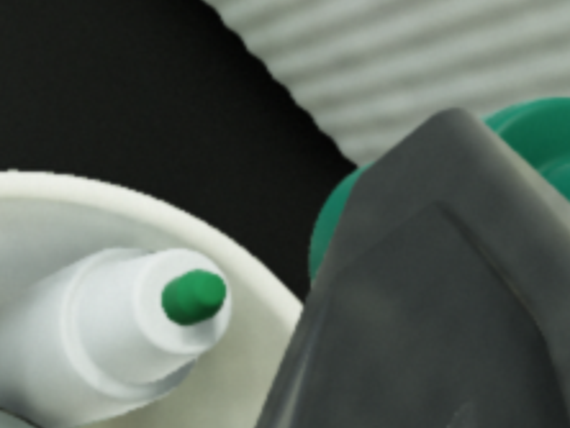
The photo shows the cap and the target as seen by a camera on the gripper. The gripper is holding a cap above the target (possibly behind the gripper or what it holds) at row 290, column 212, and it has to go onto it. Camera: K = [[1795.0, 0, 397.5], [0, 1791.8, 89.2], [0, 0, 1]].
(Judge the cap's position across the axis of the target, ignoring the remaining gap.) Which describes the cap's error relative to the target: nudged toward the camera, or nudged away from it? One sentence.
It's nudged toward the camera.

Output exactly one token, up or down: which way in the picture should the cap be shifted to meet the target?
up

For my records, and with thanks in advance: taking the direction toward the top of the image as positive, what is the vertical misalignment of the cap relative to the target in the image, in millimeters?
-0.7 mm
